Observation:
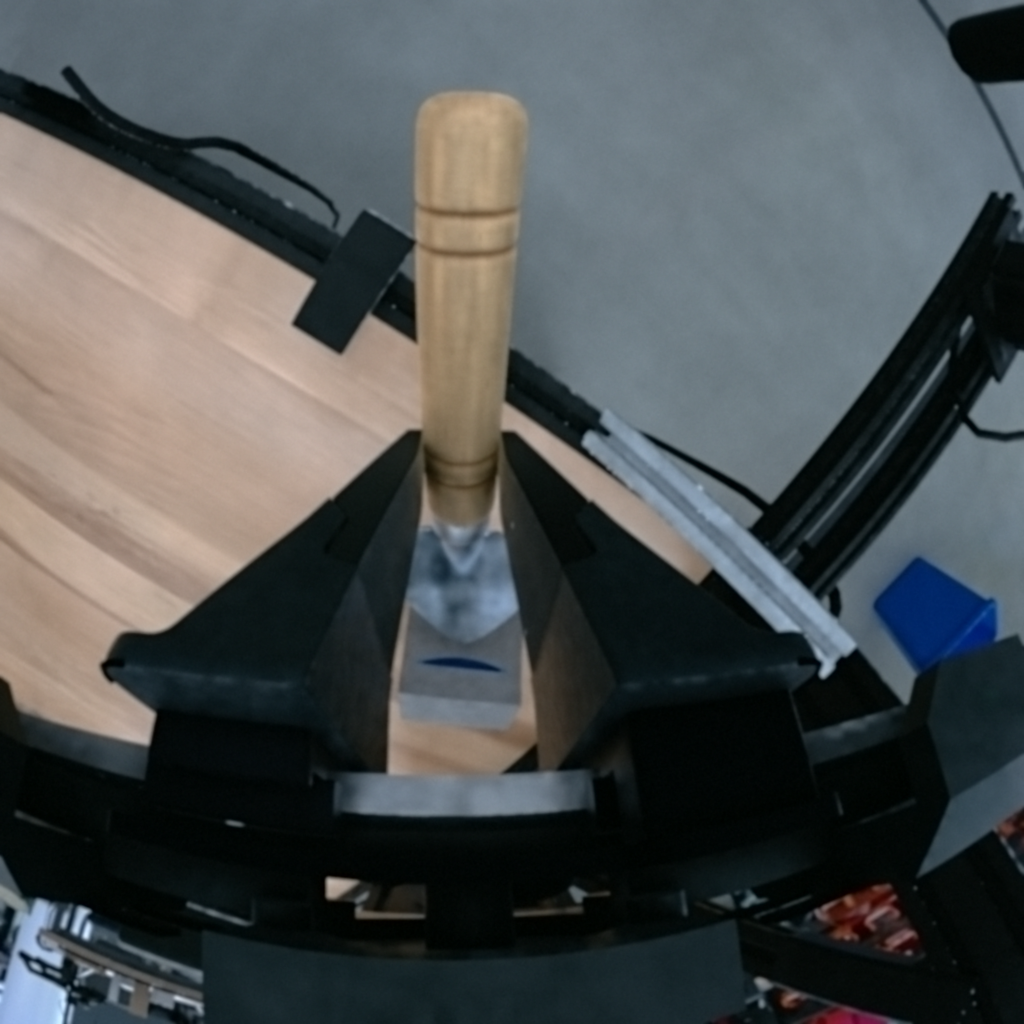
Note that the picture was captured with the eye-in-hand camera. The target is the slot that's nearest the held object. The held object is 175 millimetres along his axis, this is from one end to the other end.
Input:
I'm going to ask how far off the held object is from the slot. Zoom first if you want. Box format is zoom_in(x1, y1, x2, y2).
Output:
zoom_in(340, 490, 640, 790)
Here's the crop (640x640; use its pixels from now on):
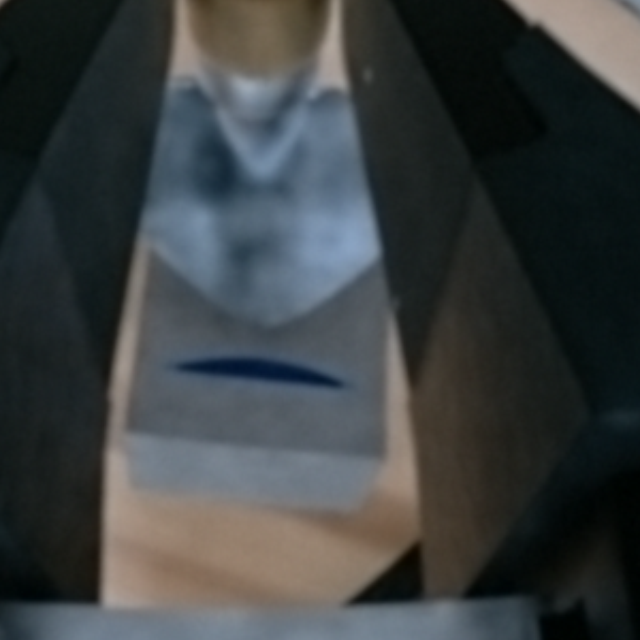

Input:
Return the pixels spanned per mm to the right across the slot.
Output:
5.2

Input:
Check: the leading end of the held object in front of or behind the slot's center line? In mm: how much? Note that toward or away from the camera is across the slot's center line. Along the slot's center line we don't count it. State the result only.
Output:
Behind, 2.8 mm

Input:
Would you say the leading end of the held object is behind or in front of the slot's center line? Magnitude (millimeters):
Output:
Behind, 2.8 mm

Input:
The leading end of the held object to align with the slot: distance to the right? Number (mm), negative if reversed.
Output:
+1.3

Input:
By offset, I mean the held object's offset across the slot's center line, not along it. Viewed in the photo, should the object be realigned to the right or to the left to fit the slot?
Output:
Right

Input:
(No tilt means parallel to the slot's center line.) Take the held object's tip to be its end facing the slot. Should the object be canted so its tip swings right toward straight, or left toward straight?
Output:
Left

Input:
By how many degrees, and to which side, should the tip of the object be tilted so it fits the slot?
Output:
5° to the left

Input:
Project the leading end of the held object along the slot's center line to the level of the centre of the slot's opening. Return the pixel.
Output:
[256, 355]

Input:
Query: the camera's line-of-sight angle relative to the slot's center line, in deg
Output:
23°

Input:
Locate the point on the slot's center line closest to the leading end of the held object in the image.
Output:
[267, 339]

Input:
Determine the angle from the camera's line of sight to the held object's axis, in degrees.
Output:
25°

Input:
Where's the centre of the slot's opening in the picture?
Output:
[260, 369]

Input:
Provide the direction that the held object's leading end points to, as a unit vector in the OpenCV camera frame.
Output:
[-0.08, 0.64, 0.76]

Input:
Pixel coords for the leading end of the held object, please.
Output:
[263, 324]

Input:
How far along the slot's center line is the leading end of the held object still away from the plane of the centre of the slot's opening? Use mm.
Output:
14.3 mm
